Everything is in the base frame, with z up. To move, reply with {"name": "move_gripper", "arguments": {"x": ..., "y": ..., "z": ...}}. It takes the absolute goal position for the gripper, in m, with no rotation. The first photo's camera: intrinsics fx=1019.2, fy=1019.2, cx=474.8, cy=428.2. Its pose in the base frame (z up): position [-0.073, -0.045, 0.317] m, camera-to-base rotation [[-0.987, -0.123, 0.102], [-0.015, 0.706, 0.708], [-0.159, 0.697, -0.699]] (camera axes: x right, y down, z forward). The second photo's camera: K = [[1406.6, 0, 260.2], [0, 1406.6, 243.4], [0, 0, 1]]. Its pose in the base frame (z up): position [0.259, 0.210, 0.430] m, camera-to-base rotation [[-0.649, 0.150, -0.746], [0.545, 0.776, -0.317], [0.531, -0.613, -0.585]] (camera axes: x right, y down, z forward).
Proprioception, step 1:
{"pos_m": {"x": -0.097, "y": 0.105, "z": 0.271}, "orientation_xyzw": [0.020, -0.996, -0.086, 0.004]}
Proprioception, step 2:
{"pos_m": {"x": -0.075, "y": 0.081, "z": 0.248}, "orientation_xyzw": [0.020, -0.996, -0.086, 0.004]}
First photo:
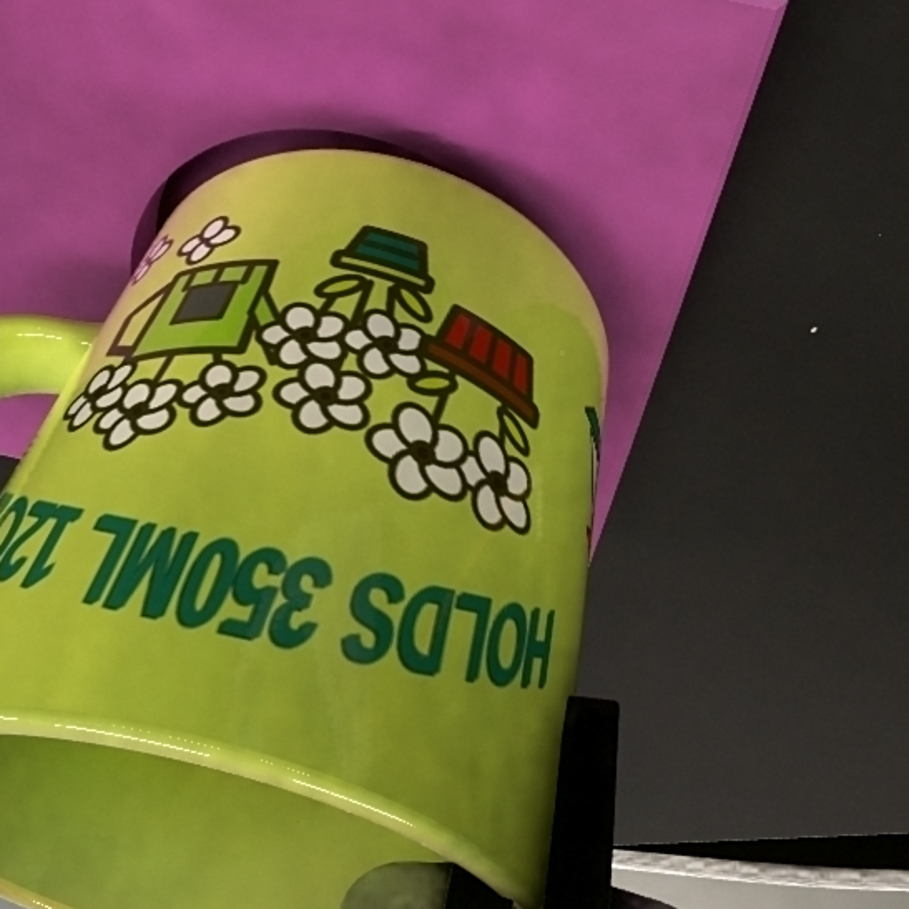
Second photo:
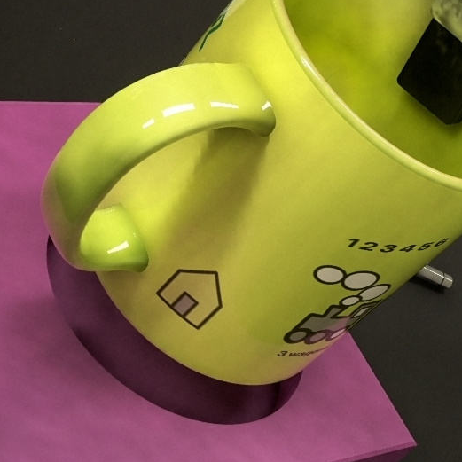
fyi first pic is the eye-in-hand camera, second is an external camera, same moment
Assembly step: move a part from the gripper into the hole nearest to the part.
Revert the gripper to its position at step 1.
{"name": "move_gripper", "arguments": {"x": -0.097, "y": 0.105, "z": 0.271}}
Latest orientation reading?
[0.020, -0.996, -0.086, 0.004]
